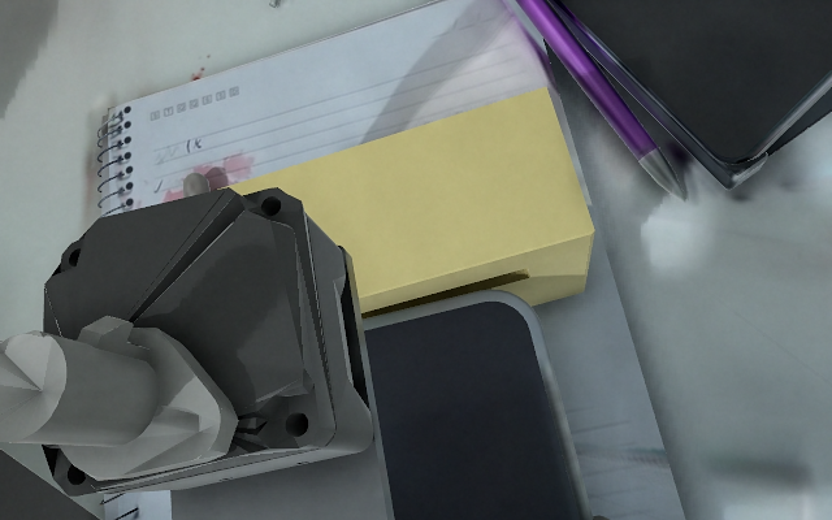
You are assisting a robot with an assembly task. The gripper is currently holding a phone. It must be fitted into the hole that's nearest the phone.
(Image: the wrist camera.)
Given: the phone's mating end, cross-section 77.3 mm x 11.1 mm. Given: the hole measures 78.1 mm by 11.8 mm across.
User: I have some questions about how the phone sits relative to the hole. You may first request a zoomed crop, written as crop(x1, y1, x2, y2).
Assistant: crop(170, 40, 650, 520)
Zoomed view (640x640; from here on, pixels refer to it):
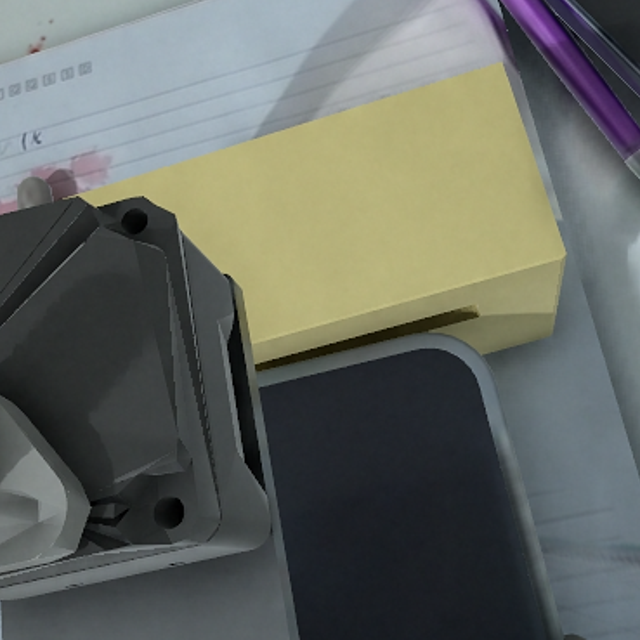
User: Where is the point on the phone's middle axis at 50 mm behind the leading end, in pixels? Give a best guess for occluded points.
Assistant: (360, 587)
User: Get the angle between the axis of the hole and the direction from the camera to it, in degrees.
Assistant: 75.4 deg
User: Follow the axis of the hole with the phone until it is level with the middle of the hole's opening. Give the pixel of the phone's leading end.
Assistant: (311, 355)
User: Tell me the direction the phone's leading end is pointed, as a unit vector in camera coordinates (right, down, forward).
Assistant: [-0.21, -0.94, 0.26]
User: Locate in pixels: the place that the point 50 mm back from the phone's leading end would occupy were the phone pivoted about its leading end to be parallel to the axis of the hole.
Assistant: (362, 587)
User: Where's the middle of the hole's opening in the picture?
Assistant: (313, 355)
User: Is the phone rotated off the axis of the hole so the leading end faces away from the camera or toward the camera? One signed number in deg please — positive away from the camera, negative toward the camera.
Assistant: -3.6
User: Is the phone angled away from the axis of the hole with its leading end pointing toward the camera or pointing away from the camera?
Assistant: toward
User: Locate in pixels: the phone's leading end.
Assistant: (313, 361)
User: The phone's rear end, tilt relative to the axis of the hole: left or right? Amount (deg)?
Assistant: left, 0.5 deg
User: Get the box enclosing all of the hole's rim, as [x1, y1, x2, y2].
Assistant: [146, 303, 480, 401]
